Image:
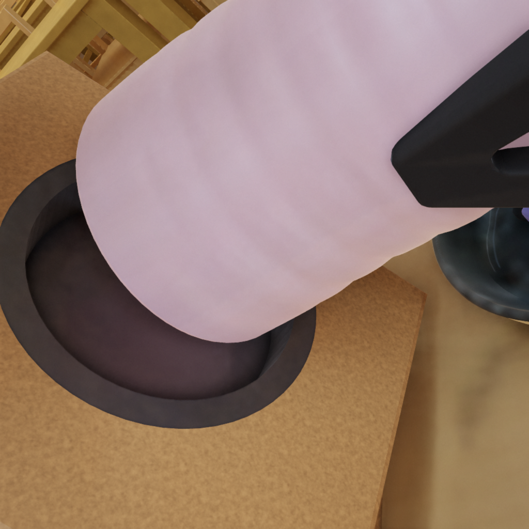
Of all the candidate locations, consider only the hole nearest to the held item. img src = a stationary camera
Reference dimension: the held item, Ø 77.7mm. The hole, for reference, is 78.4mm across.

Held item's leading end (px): (199, 210)
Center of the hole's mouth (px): (172, 270)
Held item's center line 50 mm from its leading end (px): (340, 119)
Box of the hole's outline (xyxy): [25, 168, 294, 400]
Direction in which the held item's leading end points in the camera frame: [-0.71, 0.37, 0.60]
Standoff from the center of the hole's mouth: 14.6 mm
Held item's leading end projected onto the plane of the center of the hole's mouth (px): (183, 241)
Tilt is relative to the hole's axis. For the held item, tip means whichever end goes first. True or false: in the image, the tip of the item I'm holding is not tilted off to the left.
False
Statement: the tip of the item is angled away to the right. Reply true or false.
false
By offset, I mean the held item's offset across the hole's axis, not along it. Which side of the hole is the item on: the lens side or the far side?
the far side
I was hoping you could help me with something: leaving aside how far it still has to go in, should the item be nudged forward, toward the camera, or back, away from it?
forward
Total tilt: 22°
